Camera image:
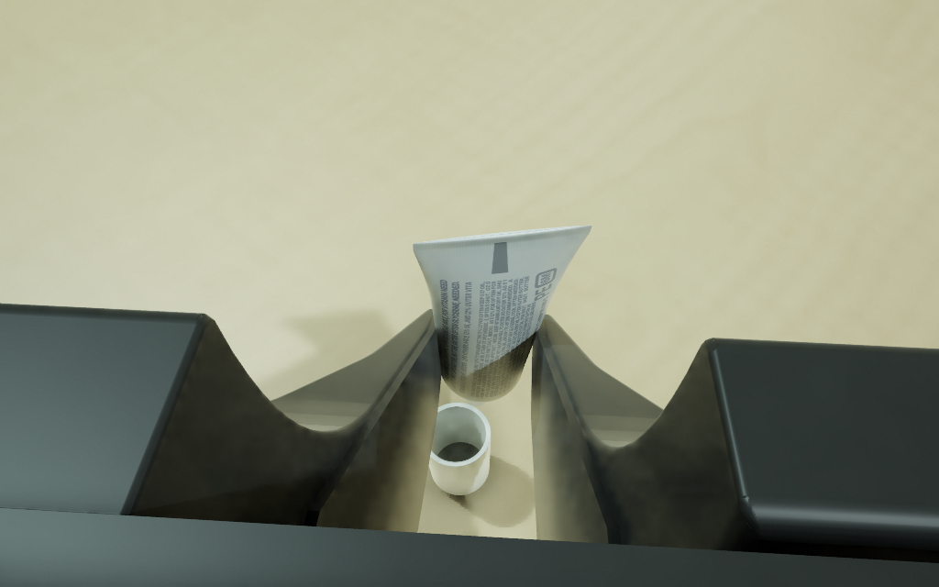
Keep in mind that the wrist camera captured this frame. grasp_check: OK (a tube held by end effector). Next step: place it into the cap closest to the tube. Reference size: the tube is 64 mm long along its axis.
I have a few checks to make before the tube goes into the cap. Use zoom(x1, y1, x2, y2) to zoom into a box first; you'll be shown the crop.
zoom(360, 250, 600, 490)
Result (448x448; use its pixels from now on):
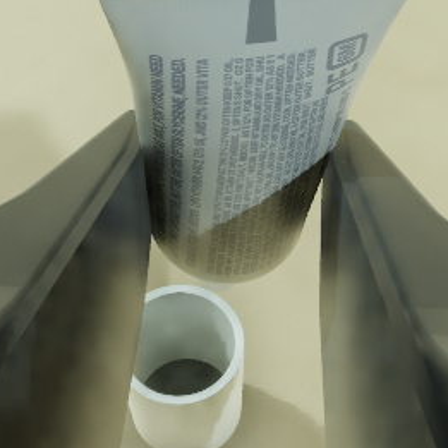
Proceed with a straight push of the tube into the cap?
No. Tilt the tube's top 4 degrees left and 8 degrees away from the camera, pivoting on its leading end. Shift the tube 5.0 mm left and 2.3 mm towards the camera. Then guide it straight in.
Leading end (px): [218, 263]
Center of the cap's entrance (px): [179, 343]
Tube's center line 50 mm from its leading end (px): [251, 55]
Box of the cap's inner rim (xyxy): [123, 293, 234, 395]
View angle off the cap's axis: 25 degrees
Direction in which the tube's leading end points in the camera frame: [-0.05, 0.44, 0.90]
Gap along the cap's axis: 14.7 mm
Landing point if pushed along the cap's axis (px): [221, 322]
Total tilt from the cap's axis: 9 degrees
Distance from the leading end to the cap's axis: 5.5 mm
